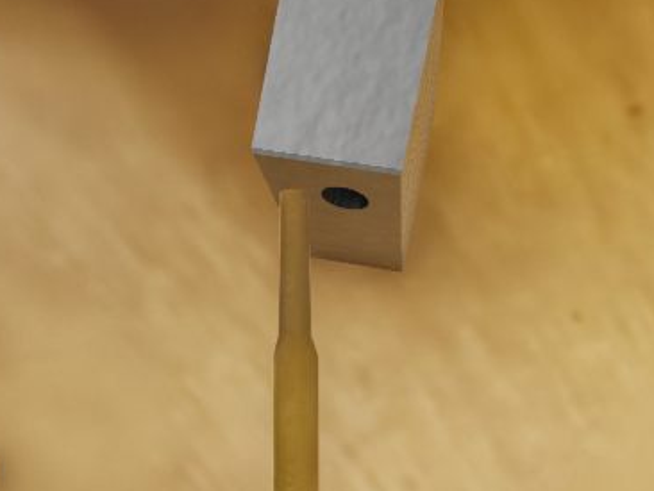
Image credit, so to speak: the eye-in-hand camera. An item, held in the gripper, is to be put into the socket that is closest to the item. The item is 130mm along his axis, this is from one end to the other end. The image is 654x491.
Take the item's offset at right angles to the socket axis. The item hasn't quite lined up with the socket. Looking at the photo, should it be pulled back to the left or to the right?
It should be pulled back to the right.

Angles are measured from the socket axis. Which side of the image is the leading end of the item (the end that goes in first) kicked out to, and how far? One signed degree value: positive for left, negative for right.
12°

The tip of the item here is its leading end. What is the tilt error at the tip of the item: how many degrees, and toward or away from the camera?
5° toward the camera

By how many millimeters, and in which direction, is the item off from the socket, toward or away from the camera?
12.6 mm toward the camera

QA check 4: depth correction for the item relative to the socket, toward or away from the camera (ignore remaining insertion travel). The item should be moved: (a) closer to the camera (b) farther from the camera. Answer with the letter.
b
